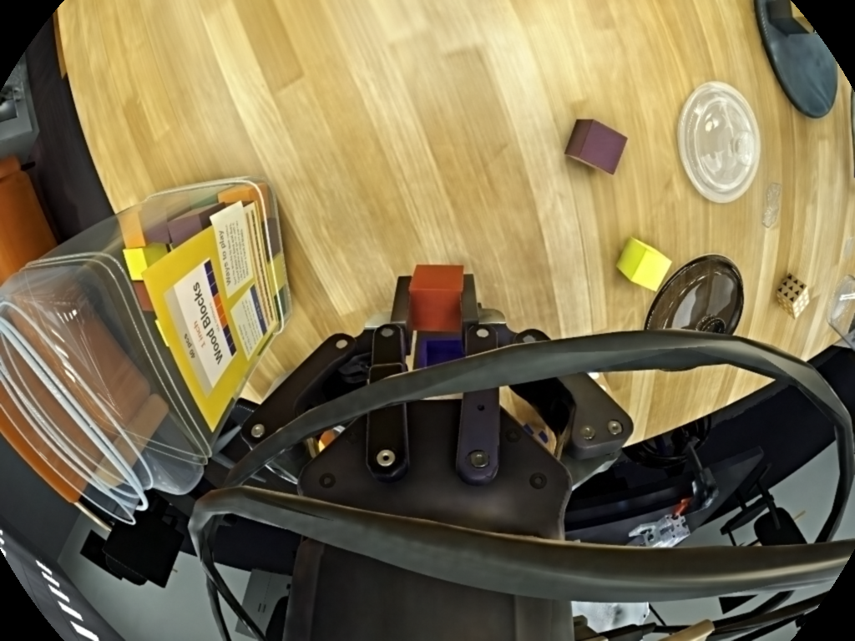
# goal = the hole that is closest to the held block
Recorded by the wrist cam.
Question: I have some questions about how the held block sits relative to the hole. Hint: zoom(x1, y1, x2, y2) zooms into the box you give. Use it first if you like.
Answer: zoom(330, 220, 500, 390)
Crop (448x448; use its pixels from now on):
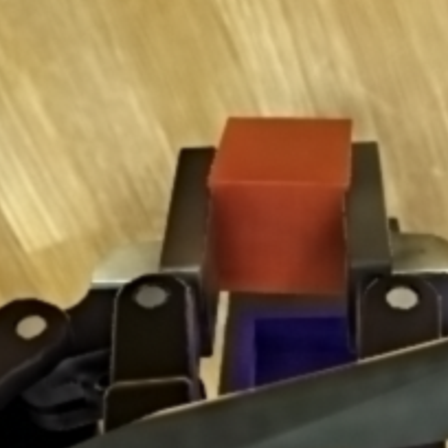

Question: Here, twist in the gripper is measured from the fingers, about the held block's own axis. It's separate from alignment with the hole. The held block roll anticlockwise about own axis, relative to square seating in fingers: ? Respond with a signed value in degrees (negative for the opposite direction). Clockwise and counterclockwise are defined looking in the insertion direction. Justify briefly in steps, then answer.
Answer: Across its leading end, its midline runs from (226, 253) to (350, 257)
Square in the fingers, that would run from (226, 257) to (350, 254)
So it's rolled about 5° clockwise
Answer: -5

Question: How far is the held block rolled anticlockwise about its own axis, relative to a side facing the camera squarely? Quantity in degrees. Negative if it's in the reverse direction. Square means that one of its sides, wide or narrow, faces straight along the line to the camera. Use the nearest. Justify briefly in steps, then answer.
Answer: Across its leading end, its midline runs from (226, 253) to (350, 257)
Square to the camera, that would run from (226, 257) to (350, 253)
So it's rolled about 7° clockwise
Answer: -7

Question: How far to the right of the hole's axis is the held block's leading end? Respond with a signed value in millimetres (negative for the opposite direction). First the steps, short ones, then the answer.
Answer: Leading end at (288, 255), hole at (319, 357)
Gap along the axis ≈ 26.1 mm
Pushed straight in, it lands at (292, 356)
Its miss has a component of 26.6 px to the left
Scale that way ≈ 4.53 px/mm
Offset = 26.6 / 4.53 = 5.9 mm
Answer: -5.9

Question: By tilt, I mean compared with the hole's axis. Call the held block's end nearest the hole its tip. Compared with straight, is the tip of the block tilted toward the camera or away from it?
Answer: The tip is tilted 4° away from the camera.

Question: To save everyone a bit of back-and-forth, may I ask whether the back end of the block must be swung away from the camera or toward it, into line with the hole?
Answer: Away

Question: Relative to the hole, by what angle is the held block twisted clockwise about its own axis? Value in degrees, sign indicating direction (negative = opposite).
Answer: 5

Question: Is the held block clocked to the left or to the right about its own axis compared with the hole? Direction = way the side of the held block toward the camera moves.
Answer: Left
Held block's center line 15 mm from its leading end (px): (285, 193)
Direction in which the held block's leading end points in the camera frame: [0.05, 0.80, 0.60]
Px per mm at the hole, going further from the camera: 2.8
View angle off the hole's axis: 51°
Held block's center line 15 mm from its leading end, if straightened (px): (285, 190)
